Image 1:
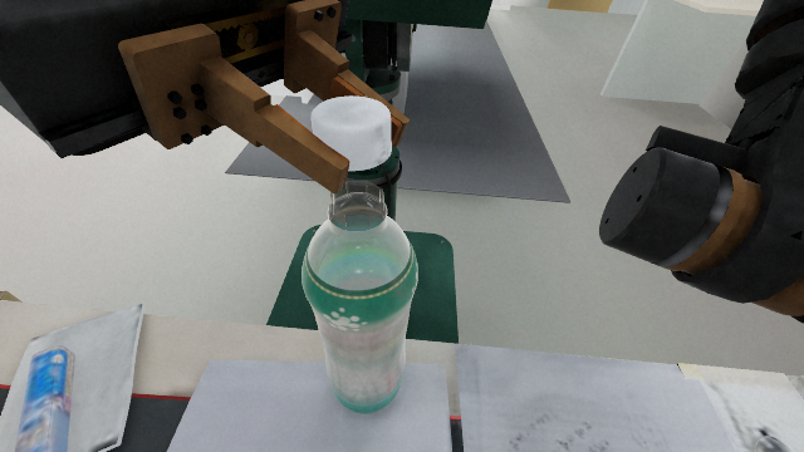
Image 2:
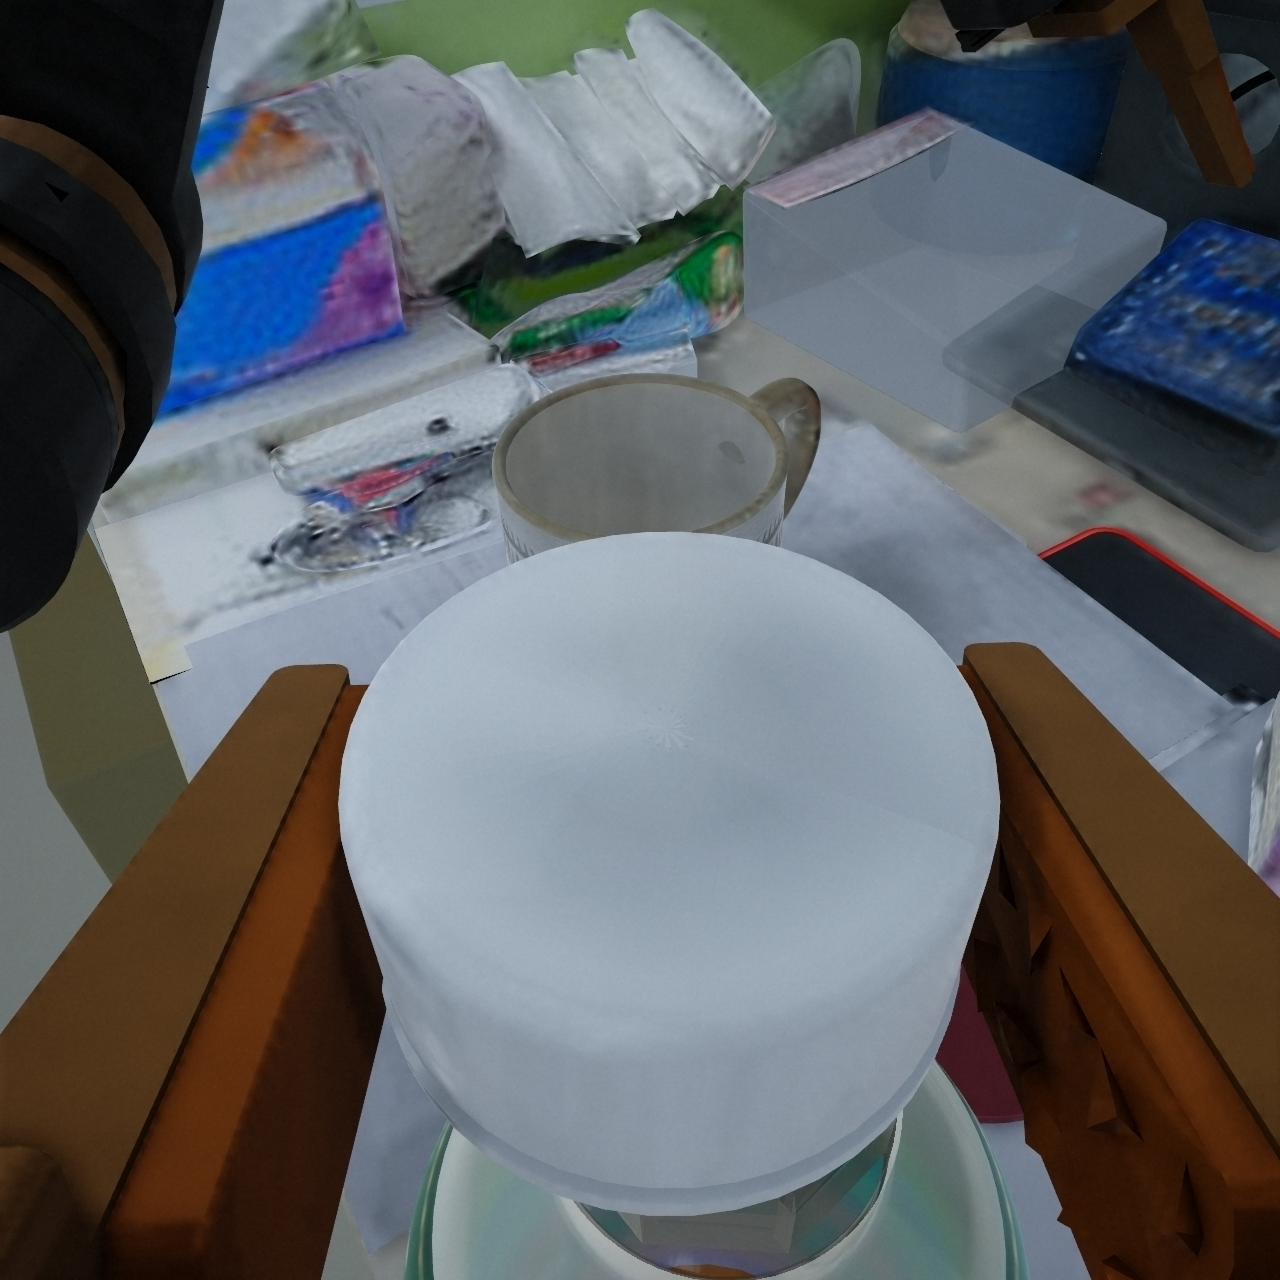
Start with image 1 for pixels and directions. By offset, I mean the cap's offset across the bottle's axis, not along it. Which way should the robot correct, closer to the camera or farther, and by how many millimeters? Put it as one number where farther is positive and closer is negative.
-4.8 mm
